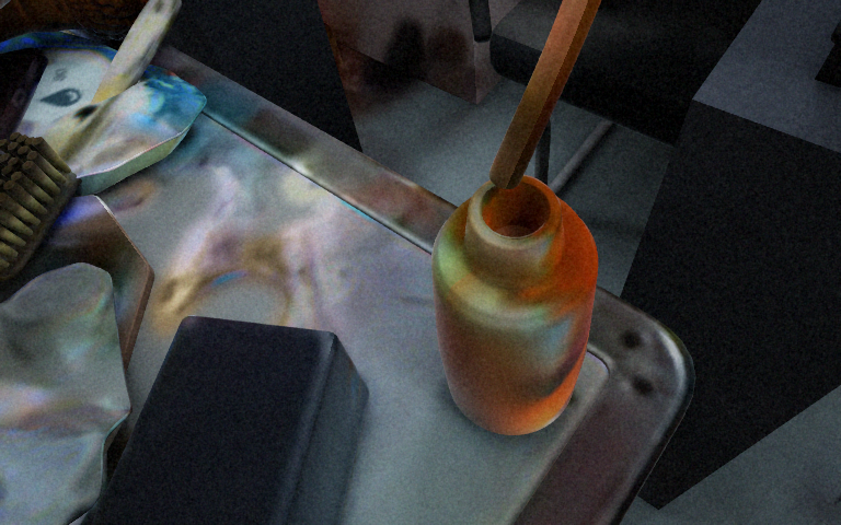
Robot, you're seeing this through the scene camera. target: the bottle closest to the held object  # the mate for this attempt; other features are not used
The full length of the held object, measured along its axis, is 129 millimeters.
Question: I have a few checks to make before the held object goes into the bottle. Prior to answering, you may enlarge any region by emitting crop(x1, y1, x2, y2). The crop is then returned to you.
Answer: crop(370, 60, 580, 270)
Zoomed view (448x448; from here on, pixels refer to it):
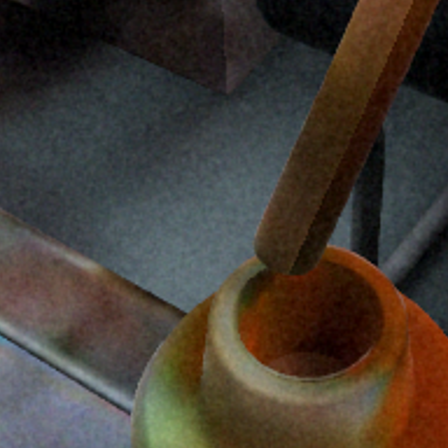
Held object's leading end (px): (284, 256)
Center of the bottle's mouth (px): (307, 317)
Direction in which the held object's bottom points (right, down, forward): [-0.14, 0.62, 0.77]
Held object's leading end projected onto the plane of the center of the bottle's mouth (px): (284, 299)
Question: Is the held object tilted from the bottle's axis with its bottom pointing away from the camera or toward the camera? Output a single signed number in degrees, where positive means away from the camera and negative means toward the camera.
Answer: -9
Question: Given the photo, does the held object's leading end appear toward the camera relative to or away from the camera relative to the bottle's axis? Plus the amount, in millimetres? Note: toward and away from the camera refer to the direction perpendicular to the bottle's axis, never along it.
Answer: Away, 2.2 mm
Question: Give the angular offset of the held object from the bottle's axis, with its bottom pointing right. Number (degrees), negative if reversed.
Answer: -14
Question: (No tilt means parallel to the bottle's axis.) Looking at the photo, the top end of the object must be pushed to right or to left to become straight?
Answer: left
